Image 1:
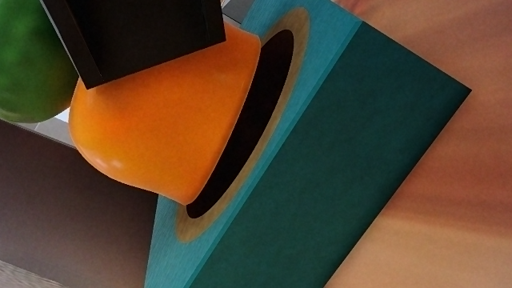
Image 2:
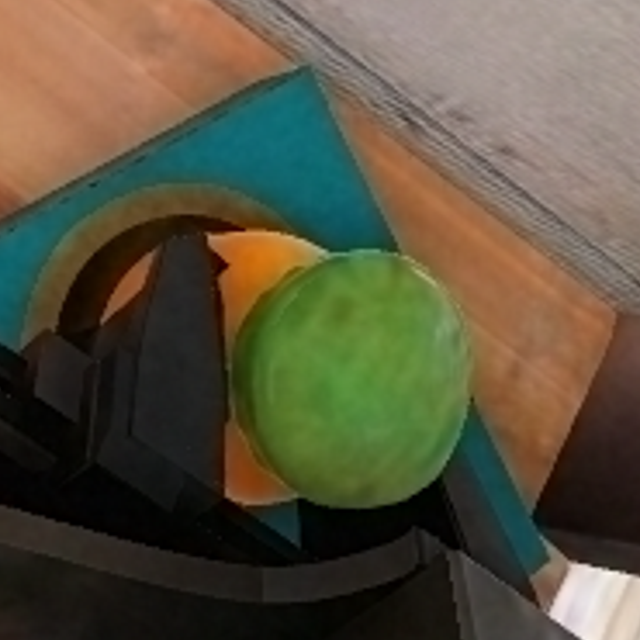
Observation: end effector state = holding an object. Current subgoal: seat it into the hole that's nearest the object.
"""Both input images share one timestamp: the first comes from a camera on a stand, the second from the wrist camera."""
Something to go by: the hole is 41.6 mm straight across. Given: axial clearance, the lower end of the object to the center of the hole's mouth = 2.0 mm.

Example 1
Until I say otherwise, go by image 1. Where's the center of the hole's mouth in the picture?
[235, 122]

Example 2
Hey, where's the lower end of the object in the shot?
[222, 121]

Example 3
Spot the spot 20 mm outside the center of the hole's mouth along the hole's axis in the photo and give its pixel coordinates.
[144, 74]

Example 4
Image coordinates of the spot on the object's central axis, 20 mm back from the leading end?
[129, 80]

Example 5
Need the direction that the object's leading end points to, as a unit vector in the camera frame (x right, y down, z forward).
[0.90, 0.39, 0.20]

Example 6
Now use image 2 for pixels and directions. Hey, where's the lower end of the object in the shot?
[206, 358]

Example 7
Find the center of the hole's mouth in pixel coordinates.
[187, 353]

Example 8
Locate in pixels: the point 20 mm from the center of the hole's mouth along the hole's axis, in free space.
[241, 362]

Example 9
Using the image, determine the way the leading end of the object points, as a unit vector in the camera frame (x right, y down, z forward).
[-0.45, 0.09, 0.89]

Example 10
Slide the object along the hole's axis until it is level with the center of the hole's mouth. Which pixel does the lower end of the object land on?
[201, 357]

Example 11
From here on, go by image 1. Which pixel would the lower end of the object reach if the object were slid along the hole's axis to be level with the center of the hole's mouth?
[231, 126]

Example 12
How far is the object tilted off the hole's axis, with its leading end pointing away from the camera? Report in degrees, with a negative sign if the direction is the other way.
-5

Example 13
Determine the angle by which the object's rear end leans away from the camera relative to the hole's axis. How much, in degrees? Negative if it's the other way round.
5

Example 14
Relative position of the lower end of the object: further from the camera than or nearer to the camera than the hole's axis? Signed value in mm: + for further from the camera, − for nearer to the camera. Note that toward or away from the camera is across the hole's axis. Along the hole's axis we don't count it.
2.1

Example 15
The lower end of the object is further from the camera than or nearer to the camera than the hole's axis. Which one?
further

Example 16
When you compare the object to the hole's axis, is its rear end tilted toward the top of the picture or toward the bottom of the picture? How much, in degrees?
down, 4 deg

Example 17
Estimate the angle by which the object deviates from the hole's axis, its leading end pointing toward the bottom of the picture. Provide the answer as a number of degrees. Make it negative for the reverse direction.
-4

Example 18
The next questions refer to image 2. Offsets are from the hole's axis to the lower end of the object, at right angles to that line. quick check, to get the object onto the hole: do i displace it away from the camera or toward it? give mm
toward the camera, 2.3 mm

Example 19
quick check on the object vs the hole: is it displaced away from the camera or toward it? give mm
away from the camera, 2.3 mm
